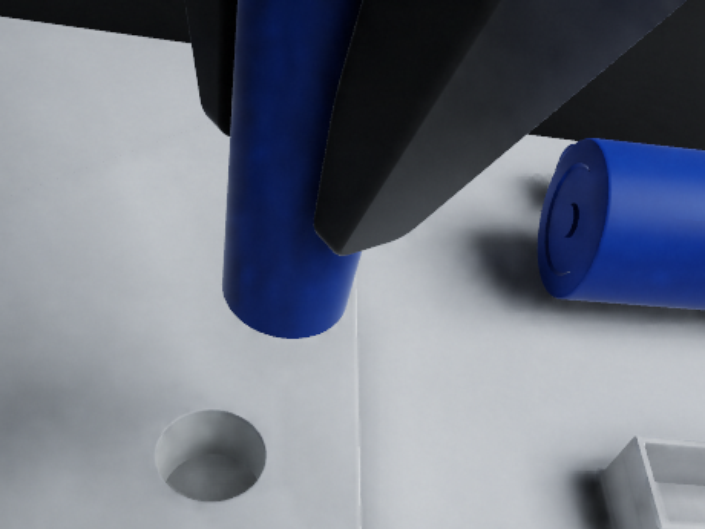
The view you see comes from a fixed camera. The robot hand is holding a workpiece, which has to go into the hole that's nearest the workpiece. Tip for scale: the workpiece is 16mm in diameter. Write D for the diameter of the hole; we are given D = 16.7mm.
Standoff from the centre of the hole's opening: 29.9 mm
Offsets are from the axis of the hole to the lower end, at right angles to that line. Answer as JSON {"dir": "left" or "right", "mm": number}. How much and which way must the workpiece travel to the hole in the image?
{"dir": "left", "mm": 9.2}
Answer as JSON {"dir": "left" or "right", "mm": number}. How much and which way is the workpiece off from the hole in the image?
{"dir": "right", "mm": 9.2}
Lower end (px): (285, 291)
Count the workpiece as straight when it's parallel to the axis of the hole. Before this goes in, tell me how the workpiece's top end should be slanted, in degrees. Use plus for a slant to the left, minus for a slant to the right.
+2°
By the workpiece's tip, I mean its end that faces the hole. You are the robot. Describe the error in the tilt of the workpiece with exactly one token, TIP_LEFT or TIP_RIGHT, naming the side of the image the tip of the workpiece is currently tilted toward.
TIP_LEFT
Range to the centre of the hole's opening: 11.2 cm
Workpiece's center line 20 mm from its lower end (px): (307, 159)
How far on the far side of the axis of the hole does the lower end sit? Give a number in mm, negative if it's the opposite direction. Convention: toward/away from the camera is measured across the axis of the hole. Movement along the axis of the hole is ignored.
6.1
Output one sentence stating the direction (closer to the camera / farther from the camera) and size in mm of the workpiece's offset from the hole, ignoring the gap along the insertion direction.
The workpiece is 6.1 mm farther from the camera.
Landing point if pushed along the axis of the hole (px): (271, 424)
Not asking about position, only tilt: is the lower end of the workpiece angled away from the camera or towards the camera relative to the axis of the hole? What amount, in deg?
3° away
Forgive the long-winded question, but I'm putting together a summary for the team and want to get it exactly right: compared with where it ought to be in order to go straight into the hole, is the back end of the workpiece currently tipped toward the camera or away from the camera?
Toward
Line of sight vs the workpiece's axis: 43°
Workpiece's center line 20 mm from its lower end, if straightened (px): (300, 152)
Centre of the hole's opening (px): (211, 453)
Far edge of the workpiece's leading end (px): (286, 246)
